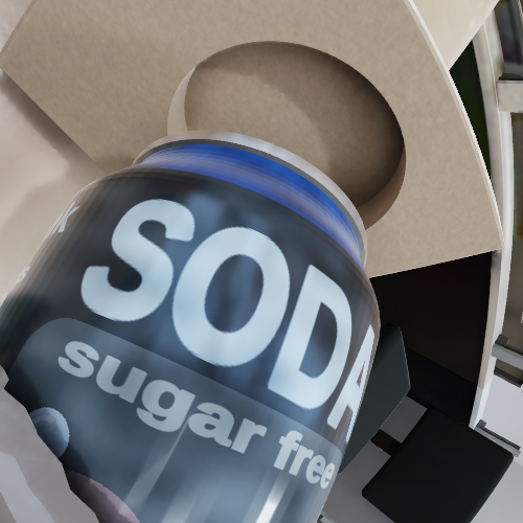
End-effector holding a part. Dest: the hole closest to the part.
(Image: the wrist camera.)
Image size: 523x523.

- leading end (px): (243, 226)
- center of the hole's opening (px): (281, 159)
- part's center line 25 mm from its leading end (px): (198, 327)
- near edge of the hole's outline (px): (321, 50)
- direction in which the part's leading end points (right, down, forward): [0.42, -0.79, 0.45]
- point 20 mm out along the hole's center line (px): (260, 214)
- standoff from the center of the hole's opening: 20.8 mm
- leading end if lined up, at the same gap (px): (259, 217)
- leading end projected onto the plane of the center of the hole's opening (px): (266, 169)

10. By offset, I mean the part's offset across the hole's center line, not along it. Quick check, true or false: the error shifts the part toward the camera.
False

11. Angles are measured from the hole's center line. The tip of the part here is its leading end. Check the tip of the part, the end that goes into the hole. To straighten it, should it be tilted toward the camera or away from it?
Away from it

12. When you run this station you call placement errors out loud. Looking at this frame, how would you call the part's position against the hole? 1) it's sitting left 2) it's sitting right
1

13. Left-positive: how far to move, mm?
-2.5 mm

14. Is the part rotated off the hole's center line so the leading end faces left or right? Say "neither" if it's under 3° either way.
neither

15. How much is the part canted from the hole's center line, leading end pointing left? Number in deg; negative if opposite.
-1
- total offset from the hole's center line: 5.4 mm
